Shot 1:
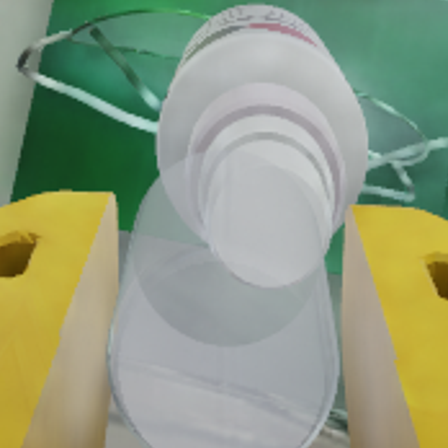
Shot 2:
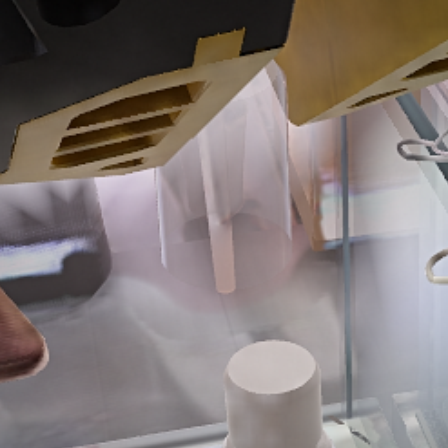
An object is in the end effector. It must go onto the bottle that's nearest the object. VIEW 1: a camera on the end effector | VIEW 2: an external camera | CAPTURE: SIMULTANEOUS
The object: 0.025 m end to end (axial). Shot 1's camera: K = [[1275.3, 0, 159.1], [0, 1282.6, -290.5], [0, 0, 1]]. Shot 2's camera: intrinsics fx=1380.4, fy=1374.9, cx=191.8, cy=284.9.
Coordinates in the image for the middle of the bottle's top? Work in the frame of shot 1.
[268, 226]
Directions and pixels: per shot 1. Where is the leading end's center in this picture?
[226, 247]
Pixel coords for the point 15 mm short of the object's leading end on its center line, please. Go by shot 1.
[223, 312]
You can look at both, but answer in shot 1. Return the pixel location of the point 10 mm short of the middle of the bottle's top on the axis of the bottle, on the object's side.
[271, 251]
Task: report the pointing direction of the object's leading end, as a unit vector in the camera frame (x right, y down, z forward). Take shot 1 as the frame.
[0.06, 0.09, 0.99]
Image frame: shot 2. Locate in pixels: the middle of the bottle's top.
[271, 366]
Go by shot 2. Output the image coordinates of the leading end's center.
[226, 249]
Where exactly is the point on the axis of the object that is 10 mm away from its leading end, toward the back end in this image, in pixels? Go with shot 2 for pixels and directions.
[222, 183]
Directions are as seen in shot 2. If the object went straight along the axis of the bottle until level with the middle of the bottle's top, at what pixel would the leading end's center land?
[236, 365]
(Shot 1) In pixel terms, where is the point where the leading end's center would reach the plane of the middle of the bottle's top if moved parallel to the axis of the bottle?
[228, 201]
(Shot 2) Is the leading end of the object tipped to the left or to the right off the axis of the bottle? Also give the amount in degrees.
1° left
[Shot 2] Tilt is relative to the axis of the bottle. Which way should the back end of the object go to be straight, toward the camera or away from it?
Away from the camera, by 4°.
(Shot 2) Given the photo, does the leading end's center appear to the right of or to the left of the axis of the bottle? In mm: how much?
4.6 mm left
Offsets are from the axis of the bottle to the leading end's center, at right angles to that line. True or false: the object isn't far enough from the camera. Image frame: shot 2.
False
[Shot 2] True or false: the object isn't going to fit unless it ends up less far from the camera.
True
